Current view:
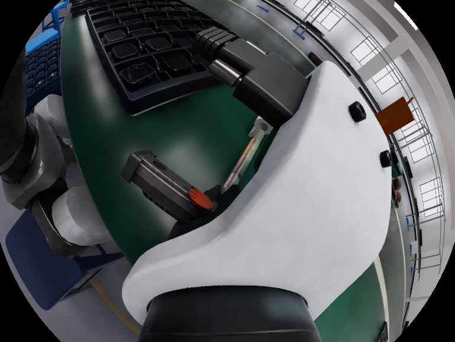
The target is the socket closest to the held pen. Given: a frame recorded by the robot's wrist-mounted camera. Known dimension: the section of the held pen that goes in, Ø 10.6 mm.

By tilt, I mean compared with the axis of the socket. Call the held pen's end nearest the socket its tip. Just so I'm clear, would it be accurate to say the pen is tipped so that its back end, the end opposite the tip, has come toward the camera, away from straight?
No

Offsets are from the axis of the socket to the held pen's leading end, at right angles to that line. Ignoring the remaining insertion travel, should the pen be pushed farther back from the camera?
Yes.

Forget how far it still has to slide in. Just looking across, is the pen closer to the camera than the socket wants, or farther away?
closer

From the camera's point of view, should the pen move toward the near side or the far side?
Toward the far side.
